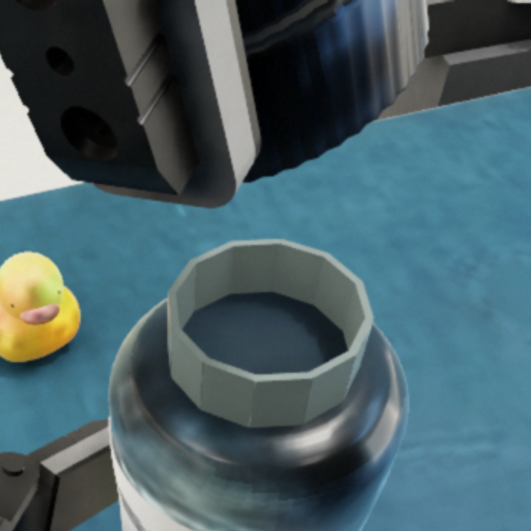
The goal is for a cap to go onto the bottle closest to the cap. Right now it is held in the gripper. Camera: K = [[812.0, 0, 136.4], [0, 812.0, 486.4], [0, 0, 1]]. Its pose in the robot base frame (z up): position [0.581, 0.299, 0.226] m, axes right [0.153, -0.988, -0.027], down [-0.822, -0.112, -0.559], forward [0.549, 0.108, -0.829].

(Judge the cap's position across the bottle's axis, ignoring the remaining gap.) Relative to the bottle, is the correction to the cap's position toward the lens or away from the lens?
Away from the lens
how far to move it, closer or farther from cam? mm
farther, 1.9 mm
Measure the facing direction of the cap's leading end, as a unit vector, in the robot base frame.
[0.05, -0.35, -0.94]
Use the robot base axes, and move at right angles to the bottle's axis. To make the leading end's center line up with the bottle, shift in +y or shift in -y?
-y
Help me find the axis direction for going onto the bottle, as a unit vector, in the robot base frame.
[0.00, 0.00, -1.00]
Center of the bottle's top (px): (269, 304)
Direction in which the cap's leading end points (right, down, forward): [0.38, 0.52, 0.76]
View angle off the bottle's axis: 47°
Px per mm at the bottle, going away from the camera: 4.0
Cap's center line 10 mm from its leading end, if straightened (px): (271, 1)
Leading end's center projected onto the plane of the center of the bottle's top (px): (239, 309)
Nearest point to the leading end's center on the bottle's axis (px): (302, 75)
